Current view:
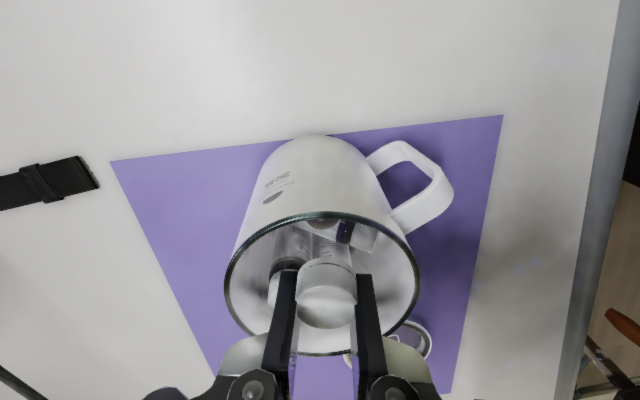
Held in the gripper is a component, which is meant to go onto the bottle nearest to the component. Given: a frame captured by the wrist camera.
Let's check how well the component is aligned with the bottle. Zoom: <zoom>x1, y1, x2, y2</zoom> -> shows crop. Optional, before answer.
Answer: <zoom>230, 190, 420, 380</zoom>
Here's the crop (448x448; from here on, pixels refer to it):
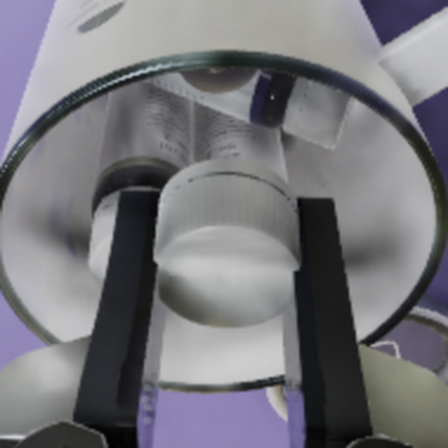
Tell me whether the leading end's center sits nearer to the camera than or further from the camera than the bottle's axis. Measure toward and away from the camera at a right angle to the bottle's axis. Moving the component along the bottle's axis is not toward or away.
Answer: Further
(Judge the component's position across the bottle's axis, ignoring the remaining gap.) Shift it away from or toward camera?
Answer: Toward
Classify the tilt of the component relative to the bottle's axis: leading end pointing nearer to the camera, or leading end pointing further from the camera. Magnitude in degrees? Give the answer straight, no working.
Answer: 0°
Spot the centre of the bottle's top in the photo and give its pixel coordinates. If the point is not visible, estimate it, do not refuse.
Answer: (218, 59)
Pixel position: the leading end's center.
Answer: (227, 210)
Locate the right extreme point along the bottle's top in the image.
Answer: (260, 55)
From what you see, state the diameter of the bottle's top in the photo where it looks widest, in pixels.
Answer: 85
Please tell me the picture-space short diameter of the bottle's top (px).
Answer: 71
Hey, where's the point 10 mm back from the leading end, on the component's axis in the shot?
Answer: (226, 261)
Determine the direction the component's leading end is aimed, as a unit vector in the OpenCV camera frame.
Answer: [0.03, -0.50, 0.87]
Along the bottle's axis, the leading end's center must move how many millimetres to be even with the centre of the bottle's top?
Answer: 32.8 mm
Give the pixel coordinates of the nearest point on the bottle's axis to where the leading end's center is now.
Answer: (228, 175)
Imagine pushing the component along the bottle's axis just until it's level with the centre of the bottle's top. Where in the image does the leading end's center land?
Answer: (218, 89)
